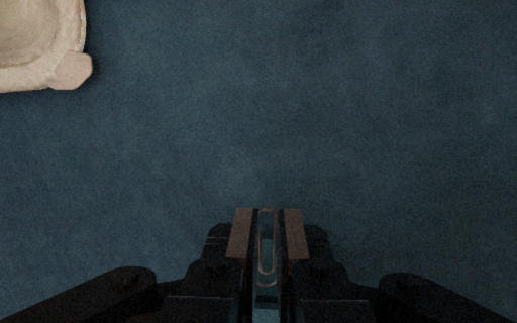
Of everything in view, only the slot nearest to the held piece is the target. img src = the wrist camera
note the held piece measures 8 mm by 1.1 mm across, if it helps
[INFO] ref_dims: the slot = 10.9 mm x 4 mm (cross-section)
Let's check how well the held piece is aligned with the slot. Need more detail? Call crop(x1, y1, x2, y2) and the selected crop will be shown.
crop(210, 193, 340, 323)
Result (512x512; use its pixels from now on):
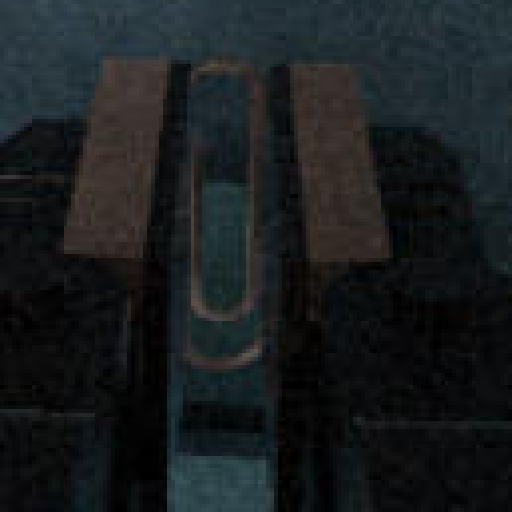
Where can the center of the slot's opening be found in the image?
(225,417)
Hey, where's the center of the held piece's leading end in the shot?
(223,369)
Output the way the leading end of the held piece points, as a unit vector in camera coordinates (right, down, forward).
[0.00, 0.93, 0.36]
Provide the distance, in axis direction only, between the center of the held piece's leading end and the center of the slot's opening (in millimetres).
4.5
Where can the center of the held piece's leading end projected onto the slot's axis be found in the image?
(221,370)
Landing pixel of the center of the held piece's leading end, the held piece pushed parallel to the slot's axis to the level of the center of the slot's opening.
(228,416)
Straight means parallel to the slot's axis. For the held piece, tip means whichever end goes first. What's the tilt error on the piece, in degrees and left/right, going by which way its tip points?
5° left
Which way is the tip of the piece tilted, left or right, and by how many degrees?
Left, 5 degrees
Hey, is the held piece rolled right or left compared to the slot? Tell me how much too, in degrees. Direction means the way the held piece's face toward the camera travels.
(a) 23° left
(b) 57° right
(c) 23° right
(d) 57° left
c
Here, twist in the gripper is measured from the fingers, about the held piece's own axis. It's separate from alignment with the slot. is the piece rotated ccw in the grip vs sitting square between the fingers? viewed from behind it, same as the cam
yes
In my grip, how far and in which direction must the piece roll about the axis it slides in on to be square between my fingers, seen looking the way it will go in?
13° clockwise
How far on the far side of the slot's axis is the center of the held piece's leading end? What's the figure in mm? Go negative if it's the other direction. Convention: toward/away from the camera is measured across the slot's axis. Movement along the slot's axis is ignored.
0.0
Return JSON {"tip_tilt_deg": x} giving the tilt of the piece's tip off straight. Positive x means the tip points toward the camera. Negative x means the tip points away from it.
{"tip_tilt_deg": -2}
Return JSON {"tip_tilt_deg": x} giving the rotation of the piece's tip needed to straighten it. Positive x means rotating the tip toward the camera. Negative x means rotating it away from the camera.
{"tip_tilt_deg": 2}
